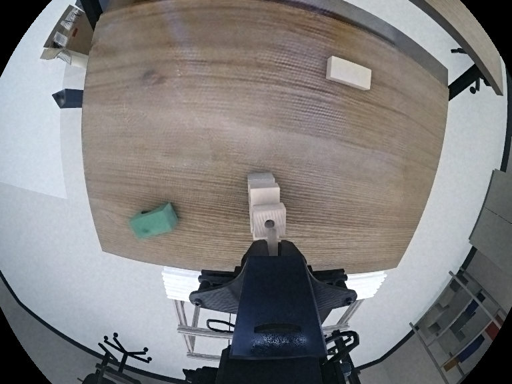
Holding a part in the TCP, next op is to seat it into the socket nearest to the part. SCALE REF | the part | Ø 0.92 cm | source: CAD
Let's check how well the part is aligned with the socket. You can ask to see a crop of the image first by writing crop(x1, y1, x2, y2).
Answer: crop(230, 200, 330, 300)
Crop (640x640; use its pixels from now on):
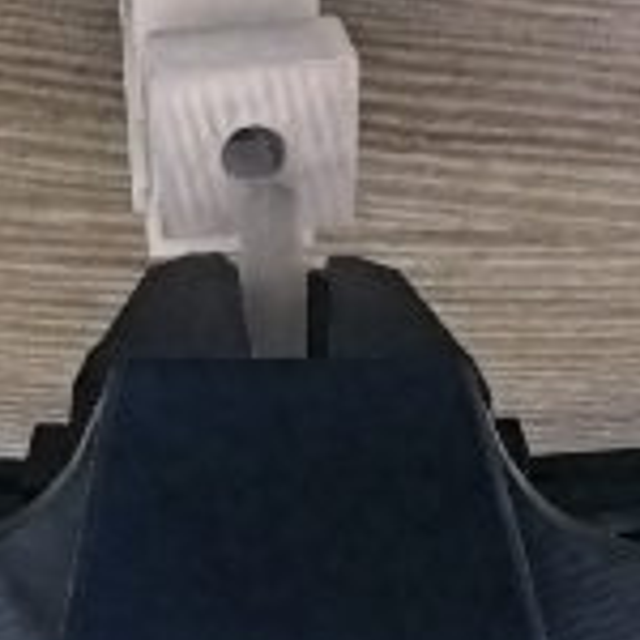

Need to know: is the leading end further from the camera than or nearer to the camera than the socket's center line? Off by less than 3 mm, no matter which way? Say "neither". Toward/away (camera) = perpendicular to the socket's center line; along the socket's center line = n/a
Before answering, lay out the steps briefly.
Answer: Leading end at (270, 206), socket at (253, 155)
Gap along the axis ≈ 1.2 mm
Pushed straight in, it lands at (269, 202)
Its miss has a component of 49.1 px further from the camera
Scale that way ≈ 5.59 px/mm
Offset = 49.1 / 5.59 = 8.8 mm
Final answer: further

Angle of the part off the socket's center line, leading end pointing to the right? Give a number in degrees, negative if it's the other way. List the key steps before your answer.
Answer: Leading end at (270, 206)
30 mm back along its center line: (274, 331)
If it were straight, that would be at (302, 328)
The difference has a component of 28.4 px to the left
At about 7.67 px/mm, that's 28.4 / 7.67 = 3.7 mm
Its back end leans asin(3.7 / 30) = 7° that way, so its leading end points to the right
Final answer: 7
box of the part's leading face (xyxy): [240, 180, 300, 231]
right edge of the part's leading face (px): (300, 200)
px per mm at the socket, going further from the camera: 5.7
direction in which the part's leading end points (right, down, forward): [0.06, -0.36, 0.93]
